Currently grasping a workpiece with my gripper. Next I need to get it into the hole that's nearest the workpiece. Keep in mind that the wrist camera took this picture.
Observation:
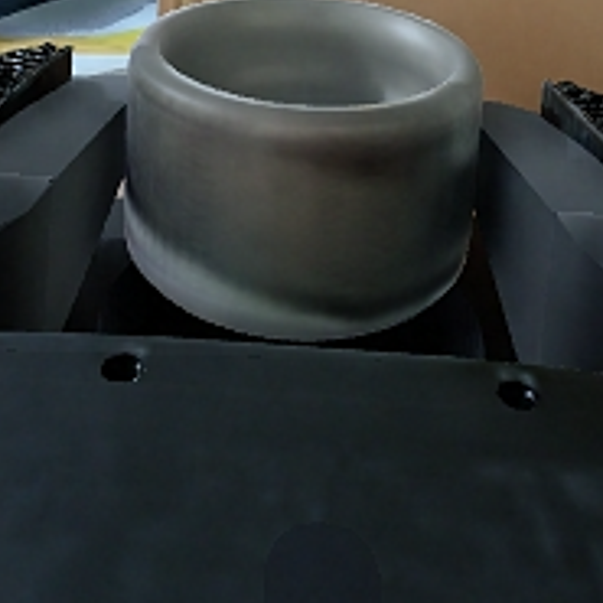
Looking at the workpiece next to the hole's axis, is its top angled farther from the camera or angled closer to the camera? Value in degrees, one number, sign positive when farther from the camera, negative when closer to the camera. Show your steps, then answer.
Leading end at (297, 233)
30 mm back along its center line: (307, 76)
If it were straight, that would be at (309, 75)
The difference has a component of 1.3 px closer to the camera
At about 2.04 px/mm, that's 1.3 / 2.04 = 0.6 mm
Its top leans asin(0.6 / 30) = 1° that way, so its leading end points farther from the camera
So: -1
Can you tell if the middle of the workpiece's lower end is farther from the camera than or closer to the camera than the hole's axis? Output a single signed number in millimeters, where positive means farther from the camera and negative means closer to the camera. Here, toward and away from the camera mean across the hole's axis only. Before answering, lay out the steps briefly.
Leading end at (297, 233), hole at (292, 315)
Gap along the axis ≈ 5.8 mm
Pushed straight in, it lands at (294, 263)
Its miss has a component of 51.9 px farther from the camera
Scale that way ≈ 3.52 px/mm
Offset = 51.9 / 3.52 = 14.7 mm
So: +14.7
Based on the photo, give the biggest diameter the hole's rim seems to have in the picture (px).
386
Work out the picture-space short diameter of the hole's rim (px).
256
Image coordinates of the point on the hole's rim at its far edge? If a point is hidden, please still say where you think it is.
(300, 214)
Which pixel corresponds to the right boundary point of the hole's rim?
(482, 328)
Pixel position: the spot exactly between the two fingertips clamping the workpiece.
(304, 90)
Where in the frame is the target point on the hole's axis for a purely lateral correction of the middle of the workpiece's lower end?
(295, 282)
